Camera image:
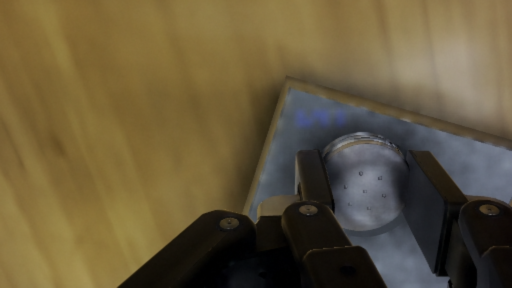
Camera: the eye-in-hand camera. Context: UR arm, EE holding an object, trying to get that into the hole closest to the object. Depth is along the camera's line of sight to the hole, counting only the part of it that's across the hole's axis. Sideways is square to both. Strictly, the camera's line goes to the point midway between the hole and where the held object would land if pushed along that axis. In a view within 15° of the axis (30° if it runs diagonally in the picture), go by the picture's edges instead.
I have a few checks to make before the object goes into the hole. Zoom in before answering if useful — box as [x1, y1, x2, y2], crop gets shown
[230, 20, 480, 270]
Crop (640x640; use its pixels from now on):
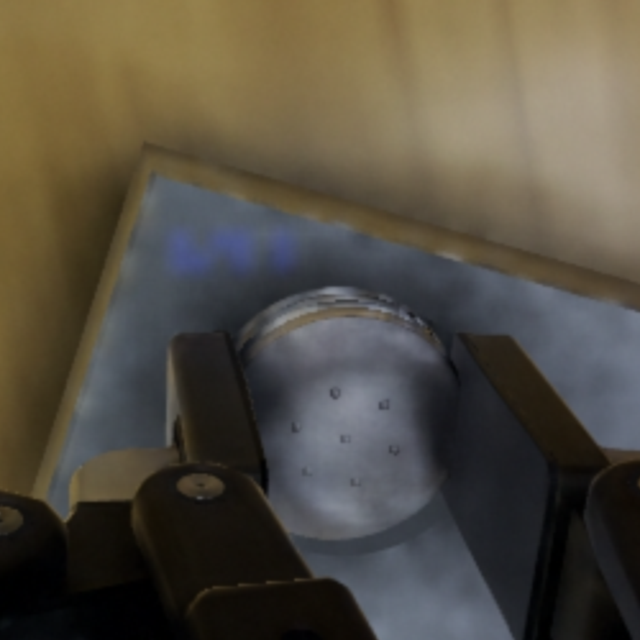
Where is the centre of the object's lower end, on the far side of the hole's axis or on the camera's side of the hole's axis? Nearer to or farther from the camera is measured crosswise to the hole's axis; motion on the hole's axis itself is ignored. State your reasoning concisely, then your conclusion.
Leading end at (330, 401), hole at (352, 434)
Gap along the axis ≈ 4.0 mm
Pushed straight in, it lands at (324, 388)
Its miss has a component of 53.3 px towards the camera
Scale that way ≈ 6.97 px/mm
Offset = 53.3 / 6.97 = 7.6 mm
Final answer: camera's side
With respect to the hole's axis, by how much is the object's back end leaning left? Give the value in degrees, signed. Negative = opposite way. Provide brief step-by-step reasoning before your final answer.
Leading end at (330, 401)
10 mm back along its center line: (345, 436)
If it were straight, that would be at (346, 435)
The difference has a component of 1.2 px left
At about 8.51 px/mm, that's 1.2 / 8.51 = 0.1 mm
Its back end leans asin(0.1 / 10) = 1° that way, so its leading end points right
Final answer: 1
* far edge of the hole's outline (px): (404, 543)
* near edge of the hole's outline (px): (297, 318)
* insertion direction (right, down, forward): [-0.02, -0.35, 0.94]
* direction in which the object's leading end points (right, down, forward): [0.00, -0.36, 0.93]
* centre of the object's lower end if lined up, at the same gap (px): (359, 447)
